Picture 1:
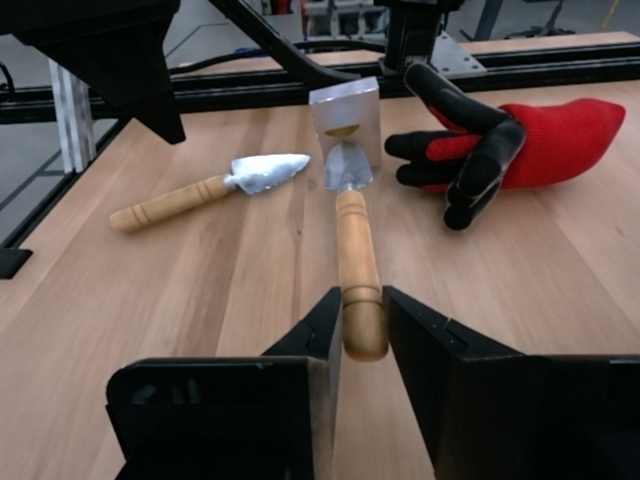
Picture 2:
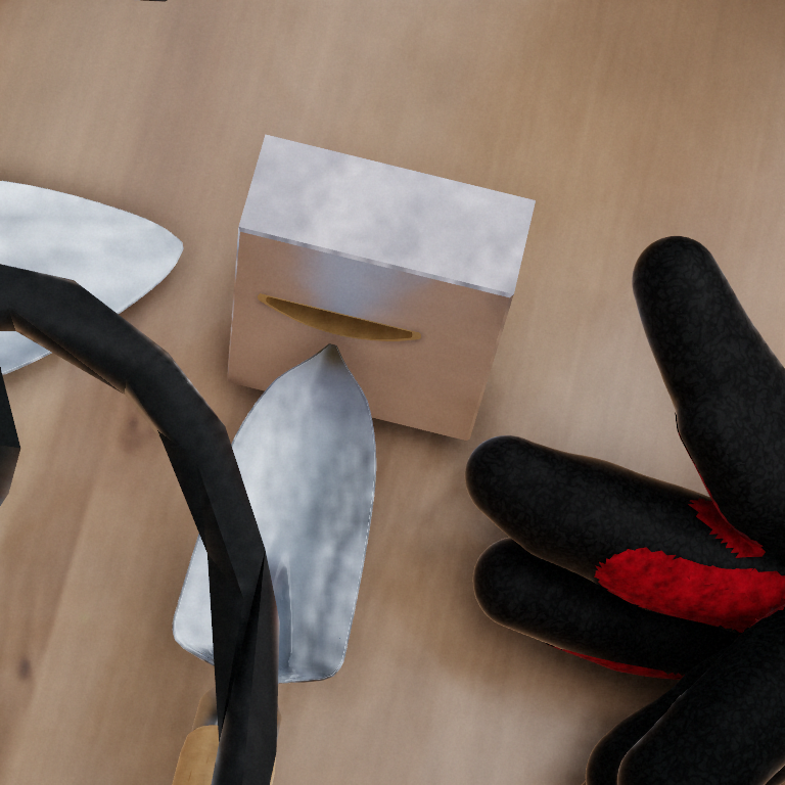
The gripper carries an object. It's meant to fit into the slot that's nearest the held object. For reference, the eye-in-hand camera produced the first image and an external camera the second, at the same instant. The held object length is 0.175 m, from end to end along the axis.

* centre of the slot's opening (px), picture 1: (342, 132)
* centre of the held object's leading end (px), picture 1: (343, 140)
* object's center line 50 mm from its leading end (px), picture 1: (346, 173)
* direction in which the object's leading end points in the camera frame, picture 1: [0.01, -0.72, 0.69]
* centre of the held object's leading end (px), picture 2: (332, 344)
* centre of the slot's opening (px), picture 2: (338, 324)
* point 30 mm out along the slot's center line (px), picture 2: (300, 465)
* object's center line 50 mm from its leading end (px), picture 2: (274, 574)
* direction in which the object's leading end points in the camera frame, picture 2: [0.20, -0.84, 0.50]
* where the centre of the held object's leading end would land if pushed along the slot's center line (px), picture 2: (334, 338)
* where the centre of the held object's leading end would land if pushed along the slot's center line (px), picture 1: (343, 139)
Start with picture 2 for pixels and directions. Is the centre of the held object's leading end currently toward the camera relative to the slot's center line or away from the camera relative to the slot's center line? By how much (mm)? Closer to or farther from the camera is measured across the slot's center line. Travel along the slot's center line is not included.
away, 6.4 mm
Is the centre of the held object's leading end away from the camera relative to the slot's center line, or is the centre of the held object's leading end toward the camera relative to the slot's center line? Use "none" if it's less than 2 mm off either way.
away
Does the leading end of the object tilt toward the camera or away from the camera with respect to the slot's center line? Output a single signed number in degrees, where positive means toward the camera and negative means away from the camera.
-5
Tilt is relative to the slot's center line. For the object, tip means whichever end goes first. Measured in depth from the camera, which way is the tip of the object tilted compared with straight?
Away from the camera
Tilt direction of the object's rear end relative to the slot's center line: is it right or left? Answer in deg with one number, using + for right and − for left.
0
